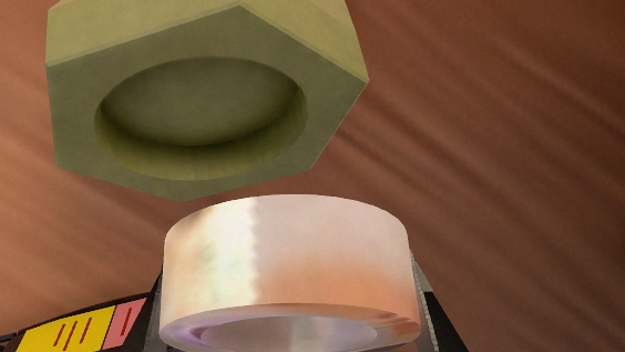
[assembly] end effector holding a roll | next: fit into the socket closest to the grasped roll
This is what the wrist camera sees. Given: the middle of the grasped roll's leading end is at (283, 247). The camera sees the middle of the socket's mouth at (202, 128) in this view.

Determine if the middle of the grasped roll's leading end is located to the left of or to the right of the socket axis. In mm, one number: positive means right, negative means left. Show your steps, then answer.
Leading end at (283, 247), socket at (202, 128)
Gap along the axis ≈ 32.3 mm
Pushed straight in, it lands at (262, 119)
Its miss has a component of 60.7 px right
Scale that way ≈ 4.24 px/mm
Offset = 60.7 / 4.24 = 14.3 mm
So: 14.3
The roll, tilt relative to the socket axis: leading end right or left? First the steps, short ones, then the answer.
Leading end at (283, 247)
10 mm back along its center line: (285, 294)
If it were straight, that would be at (291, 293)
The difference has a component of 5.7 px left
At about 4.99 px/mm, that's 5.7 / 4.99 = 1.1 mm
Its rear end leans asin(1.1 / 10) = 6° that way, so its leading end points right
So: right
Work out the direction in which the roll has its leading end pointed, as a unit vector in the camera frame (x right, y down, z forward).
[0.01, -0.89, 0.46]
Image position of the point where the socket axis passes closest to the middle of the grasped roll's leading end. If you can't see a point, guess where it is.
(216, 256)
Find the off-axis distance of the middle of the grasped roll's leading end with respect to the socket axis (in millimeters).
14.3 mm
